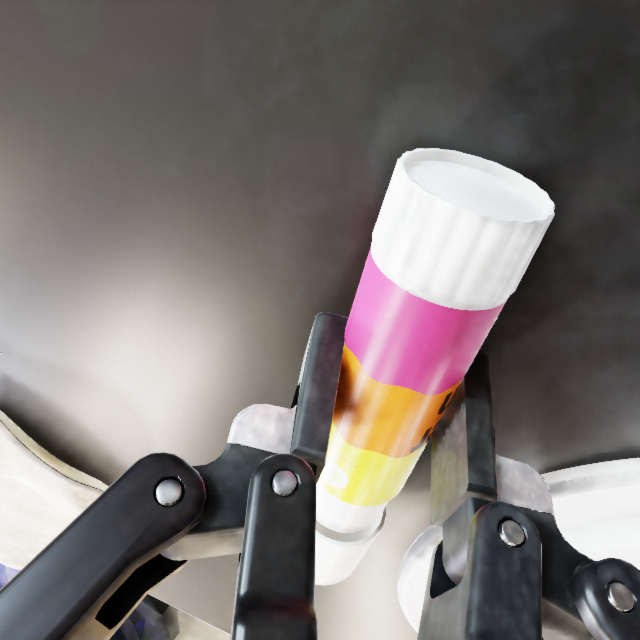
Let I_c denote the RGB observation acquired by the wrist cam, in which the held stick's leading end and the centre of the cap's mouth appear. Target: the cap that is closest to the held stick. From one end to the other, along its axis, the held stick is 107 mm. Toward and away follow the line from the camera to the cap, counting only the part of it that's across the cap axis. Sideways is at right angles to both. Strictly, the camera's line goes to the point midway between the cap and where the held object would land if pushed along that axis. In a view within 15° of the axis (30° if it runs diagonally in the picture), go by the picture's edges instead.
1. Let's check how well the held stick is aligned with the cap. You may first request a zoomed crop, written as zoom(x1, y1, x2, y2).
zoom(150, 230, 500, 580)
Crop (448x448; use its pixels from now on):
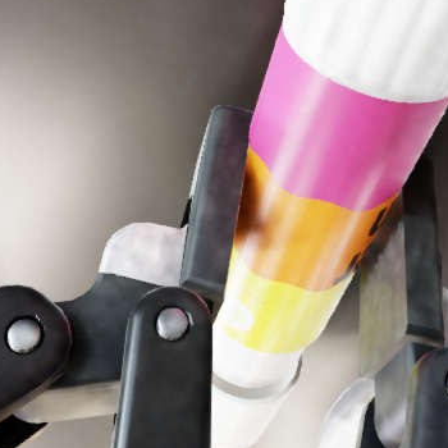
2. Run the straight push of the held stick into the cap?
Yes. It's lined up and straight, so slide it straight in.
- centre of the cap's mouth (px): (244, 343)
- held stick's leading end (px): (245, 341)
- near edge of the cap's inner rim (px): (221, 391)
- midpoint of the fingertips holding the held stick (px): (312, 159)
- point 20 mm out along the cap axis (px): (266, 297)
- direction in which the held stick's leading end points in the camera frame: [-0.20, 0.76, 0.62]
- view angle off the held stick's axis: 34°
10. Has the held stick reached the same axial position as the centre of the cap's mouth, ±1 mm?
yes
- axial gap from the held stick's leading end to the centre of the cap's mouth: 1 mm
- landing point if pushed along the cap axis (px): (244, 343)
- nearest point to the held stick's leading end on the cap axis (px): (245, 341)
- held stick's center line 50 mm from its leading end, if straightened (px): (309, 210)
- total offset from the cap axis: 0 mm
